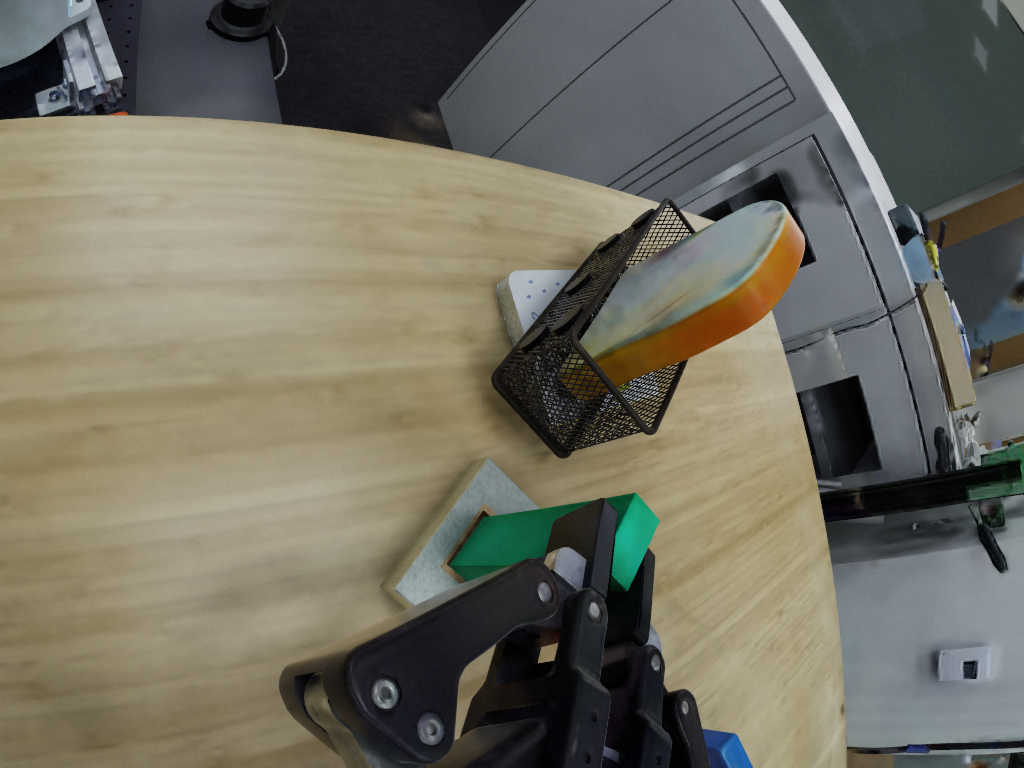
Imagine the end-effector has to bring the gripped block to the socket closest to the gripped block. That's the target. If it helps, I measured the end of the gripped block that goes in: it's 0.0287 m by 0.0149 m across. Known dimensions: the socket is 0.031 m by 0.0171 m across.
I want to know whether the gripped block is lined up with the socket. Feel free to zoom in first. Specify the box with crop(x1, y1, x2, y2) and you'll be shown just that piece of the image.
crop(400, 410, 690, 700)
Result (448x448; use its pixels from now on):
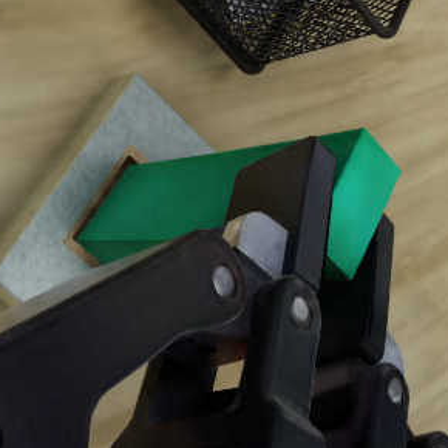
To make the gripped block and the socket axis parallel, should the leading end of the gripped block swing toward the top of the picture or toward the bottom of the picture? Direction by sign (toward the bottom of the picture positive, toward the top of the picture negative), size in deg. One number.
-1
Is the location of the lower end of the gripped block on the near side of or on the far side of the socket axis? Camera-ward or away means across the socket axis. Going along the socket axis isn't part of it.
near side
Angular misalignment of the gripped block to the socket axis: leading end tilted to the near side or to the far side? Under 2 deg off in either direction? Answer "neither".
neither
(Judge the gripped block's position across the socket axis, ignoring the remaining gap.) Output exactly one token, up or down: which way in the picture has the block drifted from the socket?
down
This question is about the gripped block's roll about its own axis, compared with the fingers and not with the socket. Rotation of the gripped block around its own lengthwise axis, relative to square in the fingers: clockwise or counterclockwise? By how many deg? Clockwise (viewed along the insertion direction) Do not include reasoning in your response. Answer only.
clockwise, 1 deg
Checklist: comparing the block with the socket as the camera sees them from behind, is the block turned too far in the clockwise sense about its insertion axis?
Yes
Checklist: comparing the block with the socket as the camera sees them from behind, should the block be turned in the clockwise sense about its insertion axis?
No
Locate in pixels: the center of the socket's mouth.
(121, 213)
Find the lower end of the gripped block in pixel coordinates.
(120, 218)
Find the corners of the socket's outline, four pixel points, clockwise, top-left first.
(129, 154), (167, 190), (114, 273), (71, 237)
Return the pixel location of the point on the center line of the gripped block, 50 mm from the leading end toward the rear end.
(233, 212)
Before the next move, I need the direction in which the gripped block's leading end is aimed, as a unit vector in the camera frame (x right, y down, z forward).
[-0.59, 0.28, 0.76]
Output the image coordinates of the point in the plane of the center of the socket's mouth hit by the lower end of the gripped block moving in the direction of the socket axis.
(118, 218)
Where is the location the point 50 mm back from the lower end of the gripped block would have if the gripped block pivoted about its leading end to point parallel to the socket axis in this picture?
(232, 216)
